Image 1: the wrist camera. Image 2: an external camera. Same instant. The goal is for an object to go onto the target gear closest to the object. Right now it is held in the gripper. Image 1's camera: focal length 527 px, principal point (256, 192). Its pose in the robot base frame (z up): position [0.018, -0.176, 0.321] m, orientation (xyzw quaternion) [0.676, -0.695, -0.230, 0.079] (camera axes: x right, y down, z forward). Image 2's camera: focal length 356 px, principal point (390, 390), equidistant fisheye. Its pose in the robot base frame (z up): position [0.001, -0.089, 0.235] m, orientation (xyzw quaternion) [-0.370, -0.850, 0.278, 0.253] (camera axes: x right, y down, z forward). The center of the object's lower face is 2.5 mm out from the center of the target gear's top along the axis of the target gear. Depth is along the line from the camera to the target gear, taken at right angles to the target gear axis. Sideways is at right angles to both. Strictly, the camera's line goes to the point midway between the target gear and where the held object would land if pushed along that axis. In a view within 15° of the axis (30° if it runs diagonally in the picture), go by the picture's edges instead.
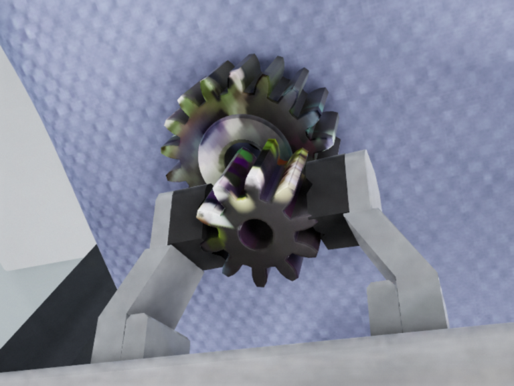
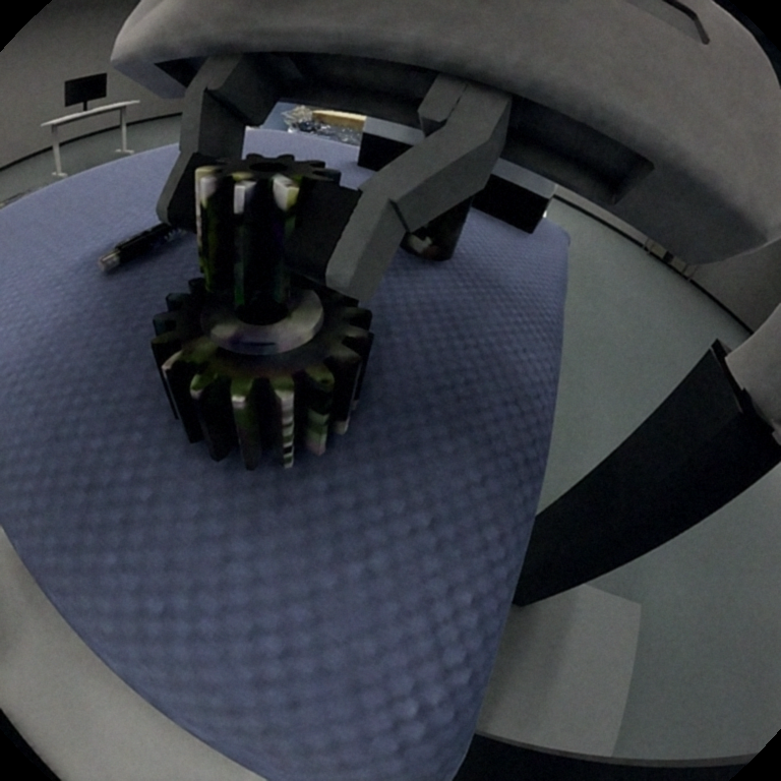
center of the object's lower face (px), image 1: (275, 189)
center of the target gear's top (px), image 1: (243, 163)
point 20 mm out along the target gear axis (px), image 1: (225, 194)
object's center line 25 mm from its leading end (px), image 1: (255, 234)
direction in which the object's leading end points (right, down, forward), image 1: [0.21, -0.42, 0.88]
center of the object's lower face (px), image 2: (262, 269)
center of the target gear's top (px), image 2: (262, 305)
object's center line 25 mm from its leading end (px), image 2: (269, 166)
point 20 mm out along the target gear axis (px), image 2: (264, 218)
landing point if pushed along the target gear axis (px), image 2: (262, 278)
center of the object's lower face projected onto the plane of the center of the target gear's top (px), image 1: (276, 186)
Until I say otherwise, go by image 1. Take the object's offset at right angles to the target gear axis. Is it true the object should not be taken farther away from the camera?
Yes
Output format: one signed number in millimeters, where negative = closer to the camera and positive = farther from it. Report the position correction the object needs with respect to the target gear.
-2
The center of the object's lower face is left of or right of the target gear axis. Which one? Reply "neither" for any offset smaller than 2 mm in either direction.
right
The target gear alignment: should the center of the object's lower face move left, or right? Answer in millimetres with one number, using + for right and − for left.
-11
